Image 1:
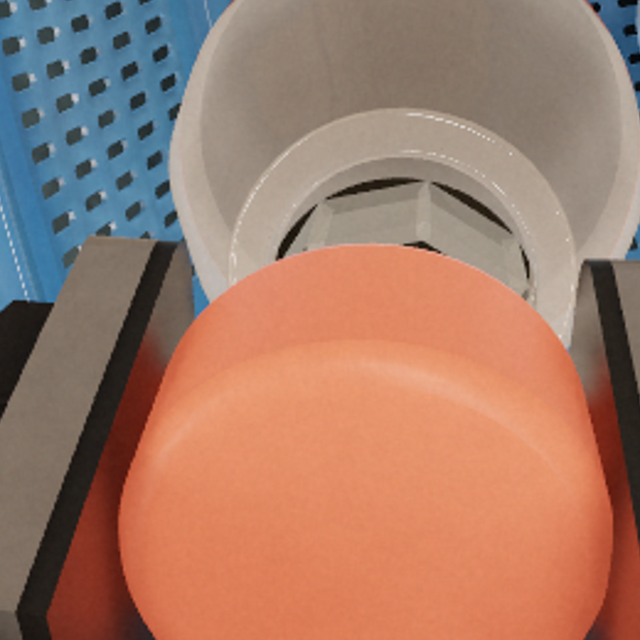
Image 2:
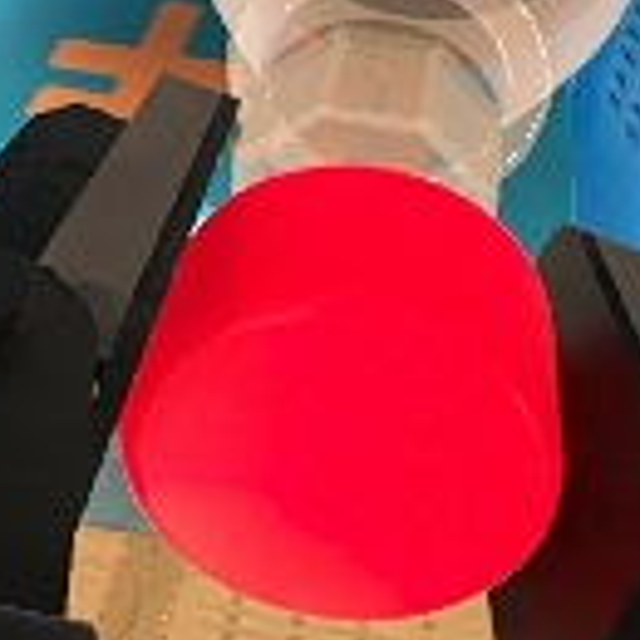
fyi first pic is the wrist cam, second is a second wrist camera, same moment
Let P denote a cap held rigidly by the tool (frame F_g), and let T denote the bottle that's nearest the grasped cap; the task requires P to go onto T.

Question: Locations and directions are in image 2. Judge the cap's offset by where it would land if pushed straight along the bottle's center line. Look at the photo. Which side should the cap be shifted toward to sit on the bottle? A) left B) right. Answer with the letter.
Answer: A
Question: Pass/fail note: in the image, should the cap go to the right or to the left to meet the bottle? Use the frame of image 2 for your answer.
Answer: To the left
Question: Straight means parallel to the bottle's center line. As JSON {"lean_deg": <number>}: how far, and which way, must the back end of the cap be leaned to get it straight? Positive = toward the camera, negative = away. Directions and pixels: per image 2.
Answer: {"lean_deg": -6}
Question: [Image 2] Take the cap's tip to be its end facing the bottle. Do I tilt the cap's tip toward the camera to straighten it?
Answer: Yes.
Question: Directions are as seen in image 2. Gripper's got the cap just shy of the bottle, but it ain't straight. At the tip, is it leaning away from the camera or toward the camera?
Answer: Away
